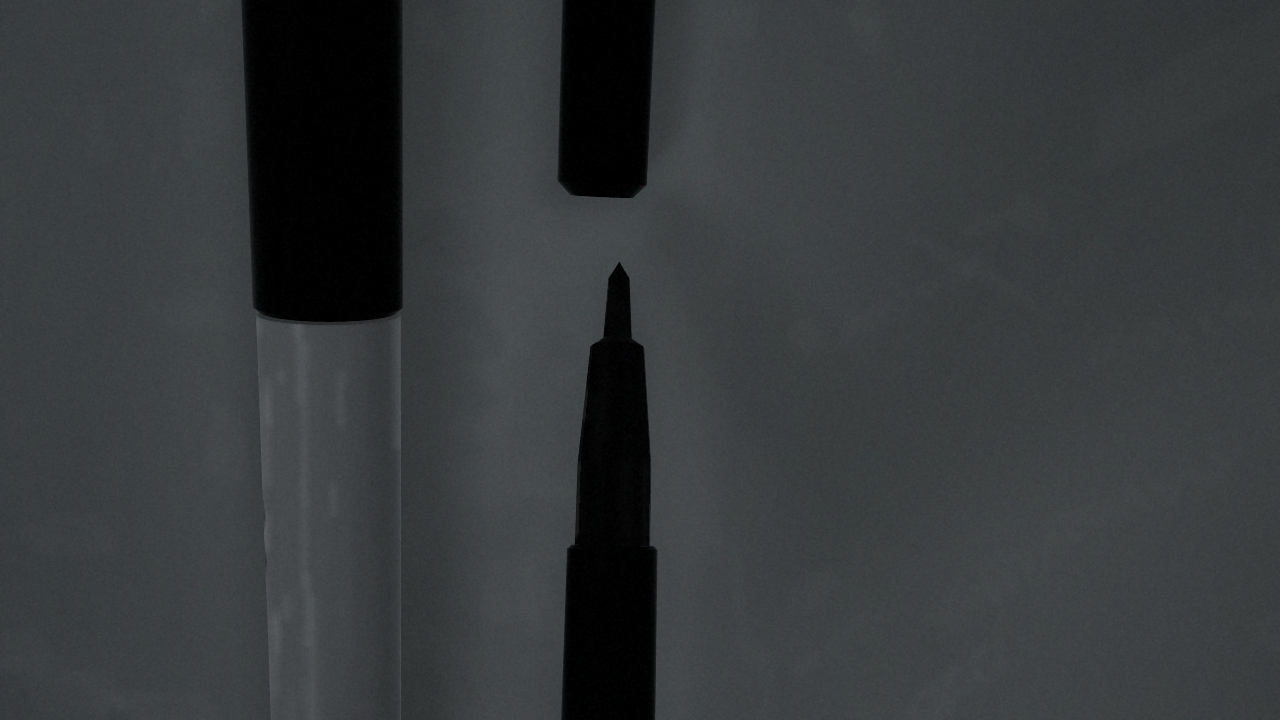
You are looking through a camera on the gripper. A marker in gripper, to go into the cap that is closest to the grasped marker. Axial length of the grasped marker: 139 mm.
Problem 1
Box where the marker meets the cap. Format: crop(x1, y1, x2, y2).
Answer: crop(480, 140, 840, 500)
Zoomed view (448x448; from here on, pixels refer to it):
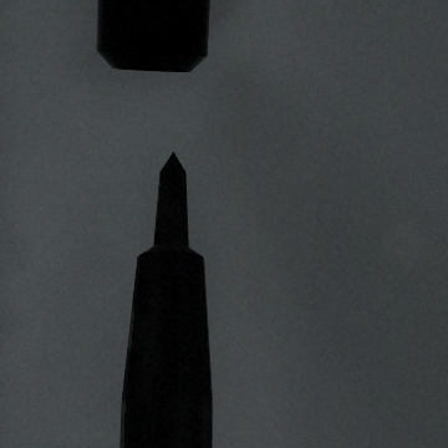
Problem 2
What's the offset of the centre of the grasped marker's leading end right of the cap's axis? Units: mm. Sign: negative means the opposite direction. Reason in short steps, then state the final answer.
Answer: Leading end at (173, 151), cap at (151, 70)
Gap along the axis ≈ 7.2 mm
Pushed straight in, it lands at (176, 71)
Its miss has a component of 25.5 px right
Scale that way ≈ 11.02 px/mm
Offset = 25.5 / 11.02 = 2.3 mm
Final answer: 2.3
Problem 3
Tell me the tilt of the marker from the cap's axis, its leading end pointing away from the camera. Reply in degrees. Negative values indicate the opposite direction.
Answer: 24
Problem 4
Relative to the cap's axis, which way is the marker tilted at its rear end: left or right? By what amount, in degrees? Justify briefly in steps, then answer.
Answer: Leading end at (173, 151)
20 mm back along its center line: (168, 369)
If it were straight, that would be at (164, 361)
The difference has a component of 2.7 px right
At about 10.95 px/mm, that's 2.7 / 10.95 = 0.2 mm
Its rear end leans asin(0.2 / 20) = 1° that way, so its leading end points left
Final answer: 1° right
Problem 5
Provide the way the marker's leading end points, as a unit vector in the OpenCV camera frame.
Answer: [0.02, -0.98, 0.21]
